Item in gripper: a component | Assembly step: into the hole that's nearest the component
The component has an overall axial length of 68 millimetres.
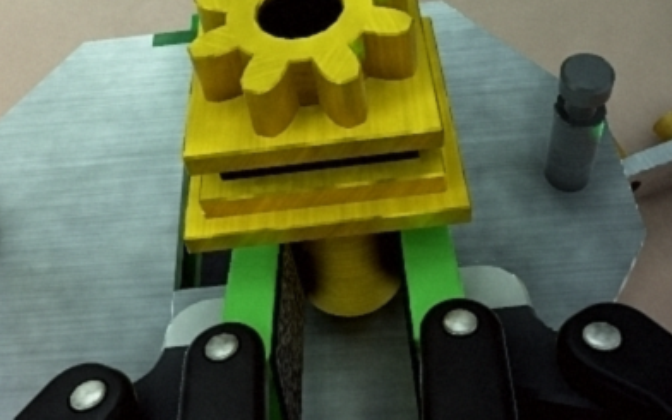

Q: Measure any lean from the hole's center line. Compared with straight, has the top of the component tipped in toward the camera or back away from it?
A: It has tipped 7 degrees back away from the camera.

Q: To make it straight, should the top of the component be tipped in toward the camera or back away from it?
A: It should be tipped 7 degrees in toward the camera.

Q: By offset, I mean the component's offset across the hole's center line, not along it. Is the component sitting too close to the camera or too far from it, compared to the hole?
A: Too close

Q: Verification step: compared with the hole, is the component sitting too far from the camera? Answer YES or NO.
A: NO

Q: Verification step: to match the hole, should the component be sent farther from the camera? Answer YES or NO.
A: YES

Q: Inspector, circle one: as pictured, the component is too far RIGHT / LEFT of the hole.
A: Right

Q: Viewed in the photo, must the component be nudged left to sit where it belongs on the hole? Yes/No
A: Yes

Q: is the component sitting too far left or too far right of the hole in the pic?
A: too far right
